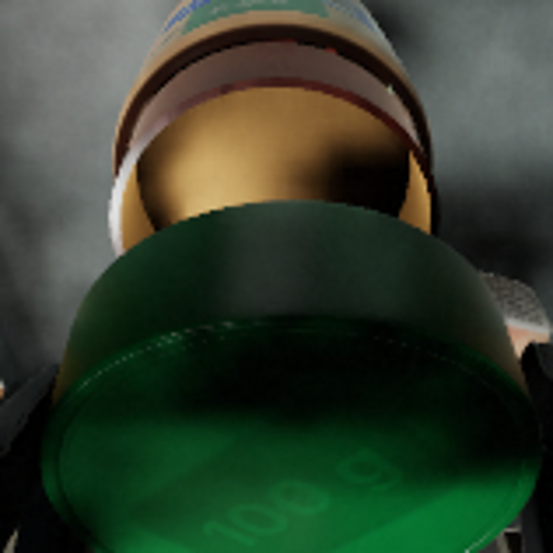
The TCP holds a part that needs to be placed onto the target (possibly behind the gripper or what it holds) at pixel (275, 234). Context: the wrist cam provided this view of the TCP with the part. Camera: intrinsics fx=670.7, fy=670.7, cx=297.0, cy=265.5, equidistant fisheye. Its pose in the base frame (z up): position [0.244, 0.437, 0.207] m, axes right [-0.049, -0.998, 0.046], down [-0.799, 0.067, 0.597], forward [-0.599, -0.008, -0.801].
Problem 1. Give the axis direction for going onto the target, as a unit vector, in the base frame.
[0.00, 0.00, -1.00]
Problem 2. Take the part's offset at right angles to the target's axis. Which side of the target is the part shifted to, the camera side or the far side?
The far side, 8 mm.
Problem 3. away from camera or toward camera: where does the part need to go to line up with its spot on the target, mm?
toward camera, 8 mm
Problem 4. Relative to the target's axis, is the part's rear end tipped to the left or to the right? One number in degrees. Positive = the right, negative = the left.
-1
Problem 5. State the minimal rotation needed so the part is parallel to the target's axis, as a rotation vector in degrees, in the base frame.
[1, 0, 0]
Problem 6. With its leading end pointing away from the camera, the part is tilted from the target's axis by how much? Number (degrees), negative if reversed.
0
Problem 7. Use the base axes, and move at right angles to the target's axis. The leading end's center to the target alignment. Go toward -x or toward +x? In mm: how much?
+x, 9 mm
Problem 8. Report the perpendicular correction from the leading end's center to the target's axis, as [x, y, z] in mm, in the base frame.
[8.5, 0.9, 0.0]
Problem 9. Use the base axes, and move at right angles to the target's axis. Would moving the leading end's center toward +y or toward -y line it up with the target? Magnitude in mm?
+y, 1 mm
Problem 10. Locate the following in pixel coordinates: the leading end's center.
(289, 391)
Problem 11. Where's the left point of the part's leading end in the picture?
(74, 394)
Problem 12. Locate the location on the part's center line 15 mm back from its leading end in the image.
(291, 472)
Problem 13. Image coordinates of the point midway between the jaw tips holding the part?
(290, 389)
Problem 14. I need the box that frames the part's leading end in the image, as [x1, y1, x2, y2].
[69, 199, 508, 510]
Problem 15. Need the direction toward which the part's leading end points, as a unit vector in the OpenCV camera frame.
[-0.03, -0.60, 0.80]
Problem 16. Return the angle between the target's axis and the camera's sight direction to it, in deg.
34 deg
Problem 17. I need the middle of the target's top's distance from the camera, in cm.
11.9 cm
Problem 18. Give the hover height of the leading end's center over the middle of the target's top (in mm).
30 mm
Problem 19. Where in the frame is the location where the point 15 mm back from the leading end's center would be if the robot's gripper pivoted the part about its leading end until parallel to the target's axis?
(293, 472)
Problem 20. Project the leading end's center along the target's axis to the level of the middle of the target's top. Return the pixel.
(283, 272)
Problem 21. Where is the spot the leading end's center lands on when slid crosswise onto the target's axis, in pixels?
(279, 351)
